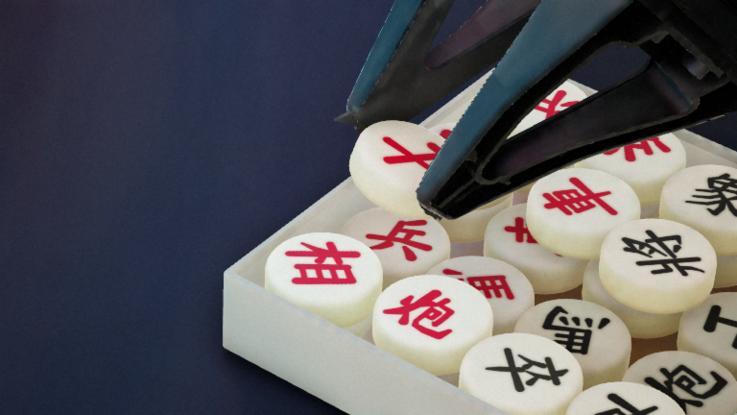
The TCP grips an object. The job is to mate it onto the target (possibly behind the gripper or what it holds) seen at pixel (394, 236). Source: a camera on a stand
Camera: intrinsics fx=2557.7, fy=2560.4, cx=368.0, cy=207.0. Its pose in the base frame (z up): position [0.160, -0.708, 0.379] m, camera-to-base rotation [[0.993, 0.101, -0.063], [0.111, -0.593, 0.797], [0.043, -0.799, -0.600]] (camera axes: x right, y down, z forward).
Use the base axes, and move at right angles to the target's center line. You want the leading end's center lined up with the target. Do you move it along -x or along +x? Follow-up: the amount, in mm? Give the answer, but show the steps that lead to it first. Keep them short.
Move right ≈ -0.9 mm, along [1.00, 0.06, 0.00]
Move to the far side ≈ 2.5 mm, along [-0.06, 1.00, 0.00]
x: -0.9 × 1.0 + 2.5 × -0.06 = -1.0 mm
Answer: -x, 1.0 mm

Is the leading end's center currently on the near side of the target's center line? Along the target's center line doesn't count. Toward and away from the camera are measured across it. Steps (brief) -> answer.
Leading end at (401,184), target at (394,236)
Gap along the axis ≈ 17.2 mm
Pushed straight on, it lands at (397,243)
Its miss has a component of 6.4 px to the near side
Scale that way ≈ 2.61 px/mm
Offset = 6.4 / 2.61 = 2.5 mm
Answer: yes

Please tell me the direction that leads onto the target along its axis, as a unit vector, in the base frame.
[0.00, 0.00, -1.00]

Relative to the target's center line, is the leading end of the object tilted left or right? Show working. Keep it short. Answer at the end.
Leading end at (401,184)
10 mm back along its center line: (416,151)
If it were straight, that would be at (403,149)
The difference has a component of 12.5 px right
At about 4.4 px/mm, that's 12.5 / 4.4 = 2.8 mm
Its back end leans asin(2.8 / 10) = 16° that way, so its leading end points left
Answer: left

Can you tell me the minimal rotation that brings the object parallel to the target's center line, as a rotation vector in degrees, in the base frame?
[1, -16, 0]

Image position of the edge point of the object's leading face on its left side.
(347,167)

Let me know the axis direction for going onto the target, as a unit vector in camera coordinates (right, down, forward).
[-0.04, 0.80, 0.60]

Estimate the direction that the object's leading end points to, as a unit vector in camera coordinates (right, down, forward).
[-0.32, 0.74, 0.58]

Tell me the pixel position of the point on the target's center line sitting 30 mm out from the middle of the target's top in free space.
(400,132)

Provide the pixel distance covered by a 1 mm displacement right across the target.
4.3

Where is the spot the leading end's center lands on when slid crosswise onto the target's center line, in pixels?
(398,177)
